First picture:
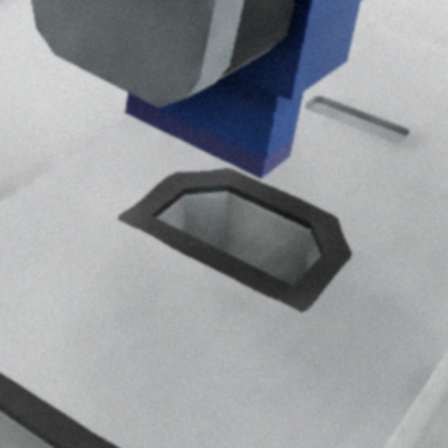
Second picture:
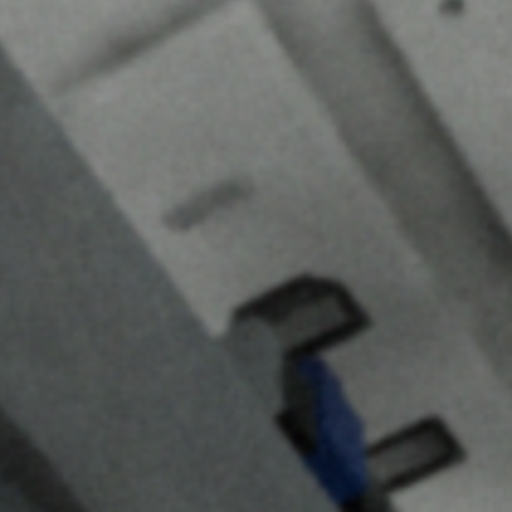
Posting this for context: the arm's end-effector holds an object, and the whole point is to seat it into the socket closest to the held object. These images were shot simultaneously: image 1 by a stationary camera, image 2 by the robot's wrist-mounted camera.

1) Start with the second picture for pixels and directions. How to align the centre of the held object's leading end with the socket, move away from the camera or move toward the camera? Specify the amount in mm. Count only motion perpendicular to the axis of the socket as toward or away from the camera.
Toward, 4.3 mm

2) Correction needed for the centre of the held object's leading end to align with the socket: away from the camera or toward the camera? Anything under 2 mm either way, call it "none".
Toward

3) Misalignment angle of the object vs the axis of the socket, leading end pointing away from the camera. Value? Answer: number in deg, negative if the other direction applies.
7.3

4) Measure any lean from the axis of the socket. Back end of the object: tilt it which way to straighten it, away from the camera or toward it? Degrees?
Away from the camera, 7.3°
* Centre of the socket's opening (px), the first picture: (244, 225)
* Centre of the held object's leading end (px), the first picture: (211, 130)
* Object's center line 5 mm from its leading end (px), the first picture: (219, 88)
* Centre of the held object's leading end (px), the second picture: (287, 391)
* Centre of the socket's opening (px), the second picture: (292, 324)
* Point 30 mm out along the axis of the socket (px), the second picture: (288, 442)
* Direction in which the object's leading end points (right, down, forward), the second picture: [0.01, -0.30, 0.95]
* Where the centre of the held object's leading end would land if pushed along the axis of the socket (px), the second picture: (288, 344)
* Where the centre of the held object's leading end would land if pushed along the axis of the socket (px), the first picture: (206, 231)

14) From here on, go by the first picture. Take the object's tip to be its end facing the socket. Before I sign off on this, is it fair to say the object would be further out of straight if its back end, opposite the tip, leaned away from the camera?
Yes

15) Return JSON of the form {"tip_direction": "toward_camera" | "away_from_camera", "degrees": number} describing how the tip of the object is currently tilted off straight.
{"tip_direction": "toward_camera", "degrees": 3.6}
